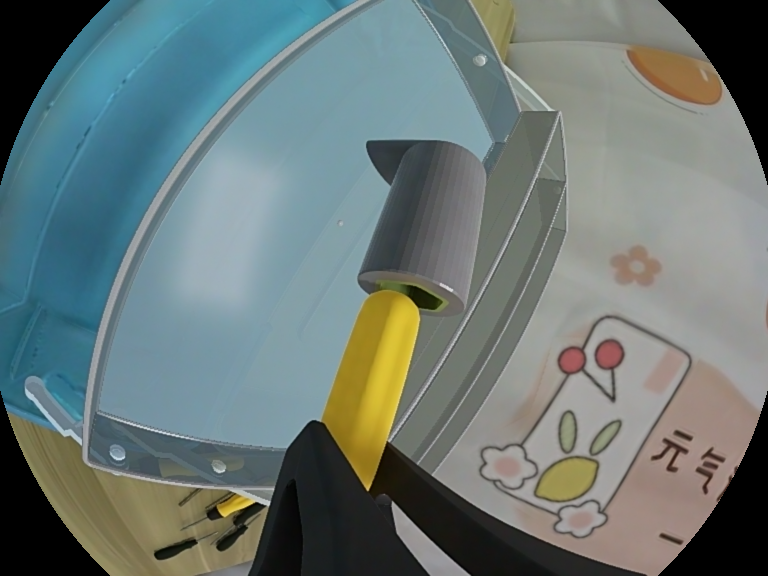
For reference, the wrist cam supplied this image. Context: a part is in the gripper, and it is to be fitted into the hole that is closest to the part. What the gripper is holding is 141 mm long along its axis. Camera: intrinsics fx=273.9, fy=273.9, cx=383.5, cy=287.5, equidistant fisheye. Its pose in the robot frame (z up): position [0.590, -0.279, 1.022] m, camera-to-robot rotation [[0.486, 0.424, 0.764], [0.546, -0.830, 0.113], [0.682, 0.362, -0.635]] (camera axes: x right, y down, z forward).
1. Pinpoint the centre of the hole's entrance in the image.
[410, 297]

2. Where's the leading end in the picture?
[395, 297]

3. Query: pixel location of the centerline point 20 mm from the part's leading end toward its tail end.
[375, 362]

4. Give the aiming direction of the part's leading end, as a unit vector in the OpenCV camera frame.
[0.28, -0.84, 0.47]

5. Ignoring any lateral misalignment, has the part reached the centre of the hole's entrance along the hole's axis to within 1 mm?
yes

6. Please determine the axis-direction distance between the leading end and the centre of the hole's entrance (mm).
0.8

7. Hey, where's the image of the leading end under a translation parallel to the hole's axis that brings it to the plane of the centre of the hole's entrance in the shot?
[396, 295]

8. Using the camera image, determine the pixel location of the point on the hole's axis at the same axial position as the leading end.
[409, 299]

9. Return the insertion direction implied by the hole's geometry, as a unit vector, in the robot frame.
[0.00, 0.94, -0.33]

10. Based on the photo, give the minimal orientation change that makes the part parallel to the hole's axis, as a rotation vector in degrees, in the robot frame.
[5, 3, 8]

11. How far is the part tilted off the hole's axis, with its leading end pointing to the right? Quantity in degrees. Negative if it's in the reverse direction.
0

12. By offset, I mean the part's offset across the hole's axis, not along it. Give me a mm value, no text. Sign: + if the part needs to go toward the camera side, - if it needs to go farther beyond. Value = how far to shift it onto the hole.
2.2

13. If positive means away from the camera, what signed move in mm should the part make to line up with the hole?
-2.2 mm

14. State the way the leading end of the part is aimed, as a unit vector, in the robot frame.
[0.14, 0.90, -0.41]

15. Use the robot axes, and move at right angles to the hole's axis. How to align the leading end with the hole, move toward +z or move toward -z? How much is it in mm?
4.3 mm +z

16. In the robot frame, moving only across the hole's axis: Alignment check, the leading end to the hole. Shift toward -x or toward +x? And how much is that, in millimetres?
0.3 mm +x

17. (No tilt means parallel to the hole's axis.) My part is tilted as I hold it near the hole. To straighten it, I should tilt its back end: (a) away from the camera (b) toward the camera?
a

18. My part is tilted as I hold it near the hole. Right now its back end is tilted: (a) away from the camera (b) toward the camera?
b
